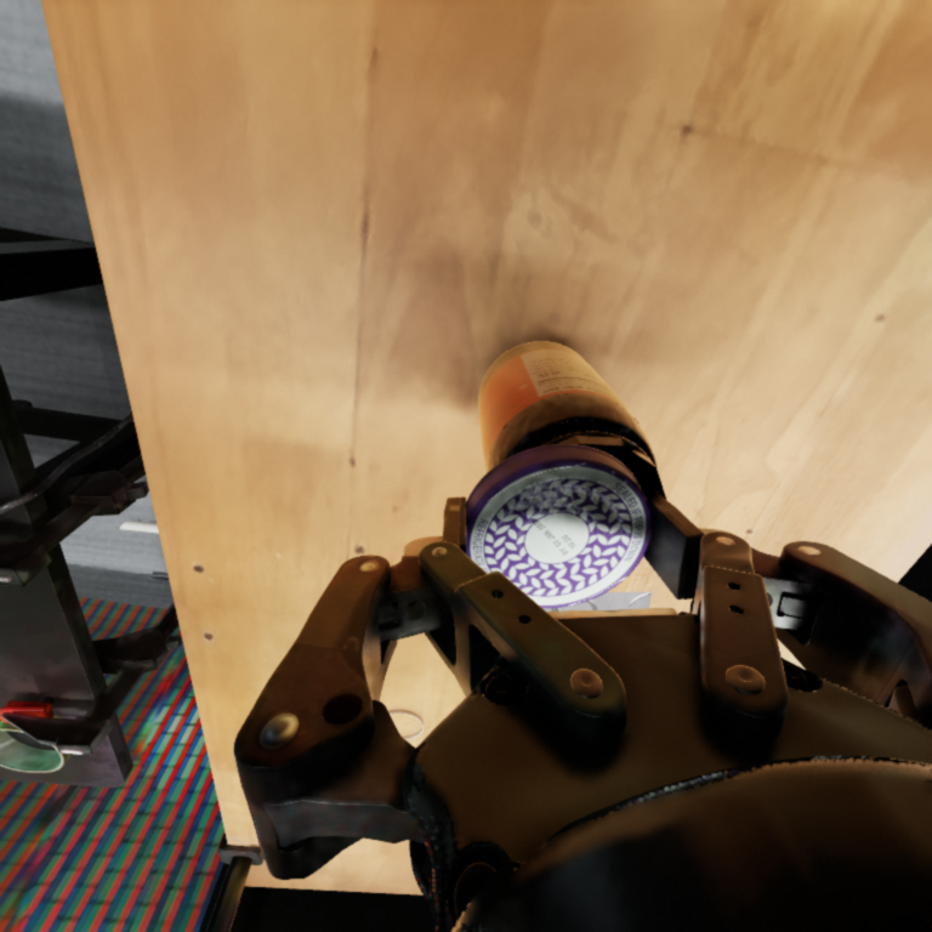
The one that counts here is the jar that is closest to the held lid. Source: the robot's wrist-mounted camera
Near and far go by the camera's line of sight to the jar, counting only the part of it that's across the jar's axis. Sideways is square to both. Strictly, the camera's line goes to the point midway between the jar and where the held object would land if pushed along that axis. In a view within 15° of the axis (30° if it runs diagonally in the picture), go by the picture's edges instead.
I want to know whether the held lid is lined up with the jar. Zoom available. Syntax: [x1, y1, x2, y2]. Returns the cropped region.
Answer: [340, 260, 700, 620]
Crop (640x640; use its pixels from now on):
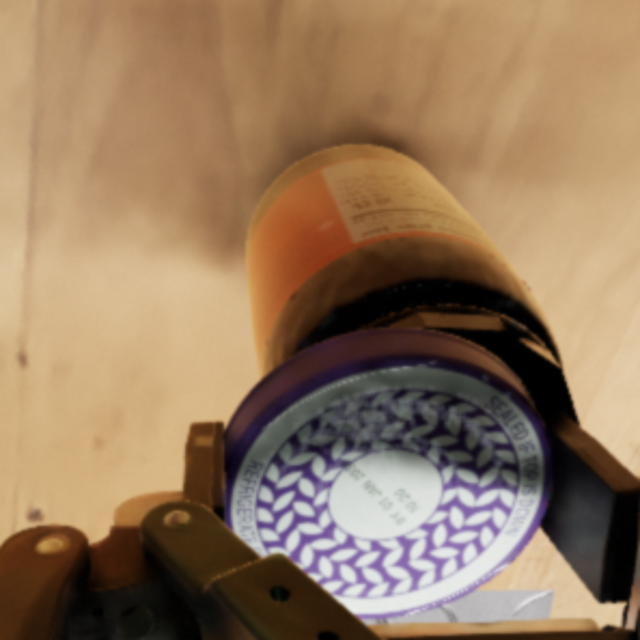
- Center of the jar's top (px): [436, 450]
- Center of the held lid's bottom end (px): [377, 470]
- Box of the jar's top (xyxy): [298, 326, 578, 554]
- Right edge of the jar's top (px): [577, 404]
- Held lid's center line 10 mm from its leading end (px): [387, 501]
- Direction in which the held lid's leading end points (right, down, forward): [-0.03, -0.49, 0.87]
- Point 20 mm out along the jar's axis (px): [462, 511]
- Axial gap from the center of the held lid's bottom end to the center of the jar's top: 7.0 mm
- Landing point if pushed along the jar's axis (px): [371, 451]
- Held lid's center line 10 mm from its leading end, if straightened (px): [386, 501]

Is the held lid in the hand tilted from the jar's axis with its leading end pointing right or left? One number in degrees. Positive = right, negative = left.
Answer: -1

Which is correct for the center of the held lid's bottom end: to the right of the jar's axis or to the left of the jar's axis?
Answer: Left

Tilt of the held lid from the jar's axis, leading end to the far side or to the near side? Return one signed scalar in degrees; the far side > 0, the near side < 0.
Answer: -1
